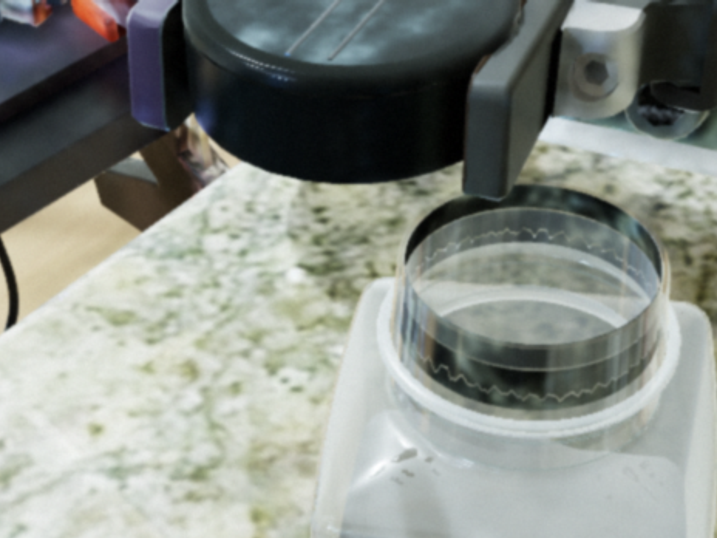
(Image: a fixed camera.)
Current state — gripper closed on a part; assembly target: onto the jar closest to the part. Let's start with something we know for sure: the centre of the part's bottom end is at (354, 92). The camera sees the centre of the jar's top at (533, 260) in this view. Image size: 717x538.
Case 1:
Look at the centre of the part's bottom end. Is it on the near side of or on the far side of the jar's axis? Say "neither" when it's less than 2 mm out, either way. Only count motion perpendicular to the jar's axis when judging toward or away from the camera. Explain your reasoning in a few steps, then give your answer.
Bottom at (354, 92), jar at (533, 260)
Gap along the axis ≈ 30.8 mm
Pushed straight on, it lands at (356, 238)
Its miss has a component of 17.5 px to the far side
Scale that way ≈ 3.44 px/mm
Offset = 17.5 / 3.44 = 5.1 mm
So: far side
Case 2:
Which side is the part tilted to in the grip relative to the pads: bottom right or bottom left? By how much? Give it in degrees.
0°
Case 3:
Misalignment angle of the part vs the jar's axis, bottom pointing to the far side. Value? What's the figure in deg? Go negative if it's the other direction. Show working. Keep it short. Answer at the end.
Bottom at (354, 92)
10 mm back along its center line: (352, 40)
If it were straight, that would be at (353, 41)
The difference has a component of 0.5 px to the far side
At about 3.23 px/mm, that's 0.5 / 3.23 = 0.2 mm
Its tail end leans asin(0.2 / 10) = 1° that way, so its bottom points to the near side
So: -1
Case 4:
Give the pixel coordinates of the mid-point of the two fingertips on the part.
(307, 116)
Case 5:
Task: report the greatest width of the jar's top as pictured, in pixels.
273 px
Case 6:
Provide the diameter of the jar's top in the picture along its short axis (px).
168 px
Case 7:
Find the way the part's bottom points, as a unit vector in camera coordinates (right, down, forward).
[-0.01, 0.76, 0.65]
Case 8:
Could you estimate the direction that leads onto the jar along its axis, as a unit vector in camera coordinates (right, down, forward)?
[-0.02, 0.75, 0.67]
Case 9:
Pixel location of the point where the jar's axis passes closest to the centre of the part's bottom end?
(543, 114)
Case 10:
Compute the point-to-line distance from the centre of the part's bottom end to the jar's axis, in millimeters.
32.2 mm
